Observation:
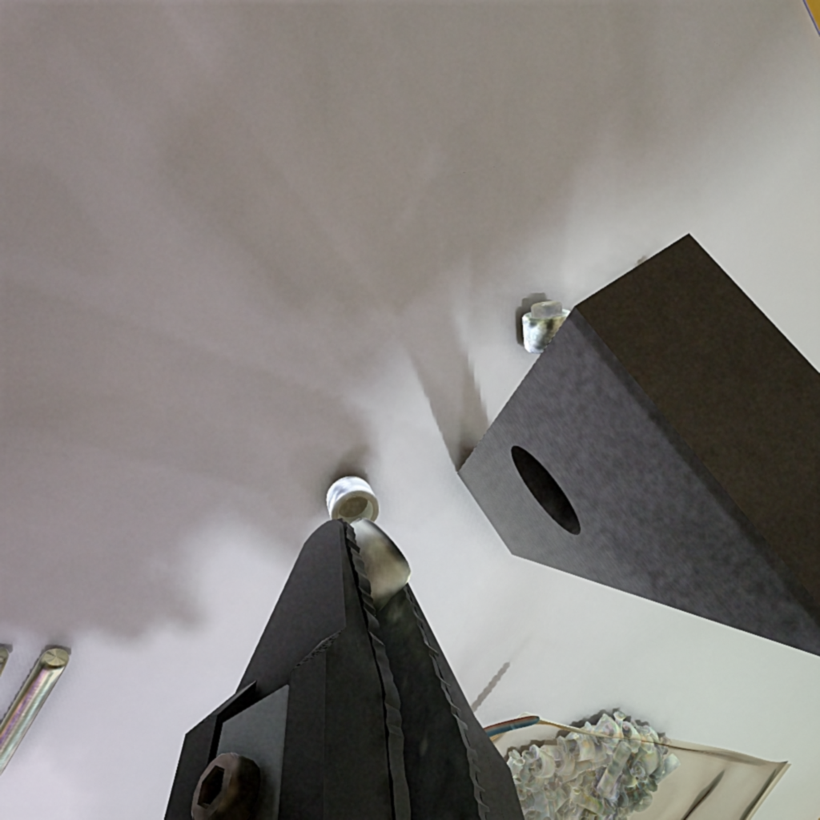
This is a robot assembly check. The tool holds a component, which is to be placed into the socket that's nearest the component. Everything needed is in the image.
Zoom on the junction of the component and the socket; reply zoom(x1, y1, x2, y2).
zoom(320, 290, 620, 590)
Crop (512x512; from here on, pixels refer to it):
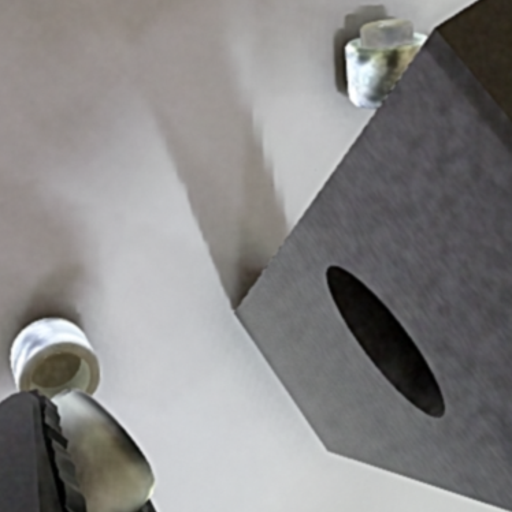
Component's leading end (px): [117, 432]
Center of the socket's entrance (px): [381, 340]
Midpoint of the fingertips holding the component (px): [63, 431]
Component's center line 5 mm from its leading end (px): [82, 464]
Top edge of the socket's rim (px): [328, 267]
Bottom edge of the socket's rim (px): [438, 417]
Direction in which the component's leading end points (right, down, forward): [0.73, -0.58, 0.36]

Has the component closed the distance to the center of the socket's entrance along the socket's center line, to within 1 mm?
No
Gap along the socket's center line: 26.9 mm
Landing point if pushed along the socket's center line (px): [318, 297]
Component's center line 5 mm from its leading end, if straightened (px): [78, 458]

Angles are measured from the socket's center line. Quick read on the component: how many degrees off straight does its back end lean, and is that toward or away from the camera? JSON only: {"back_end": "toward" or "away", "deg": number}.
{"back_end": "toward", "deg": 12.9}

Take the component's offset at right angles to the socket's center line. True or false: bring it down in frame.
True

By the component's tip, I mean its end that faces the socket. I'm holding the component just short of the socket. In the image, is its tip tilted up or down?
Up

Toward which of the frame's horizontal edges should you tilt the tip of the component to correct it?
Toward the bottom edge

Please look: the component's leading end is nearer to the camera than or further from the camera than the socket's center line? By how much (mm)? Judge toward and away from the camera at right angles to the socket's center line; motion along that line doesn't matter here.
Further, 11.2 mm

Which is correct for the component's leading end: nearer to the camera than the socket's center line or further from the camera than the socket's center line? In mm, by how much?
Further, 11.2 mm
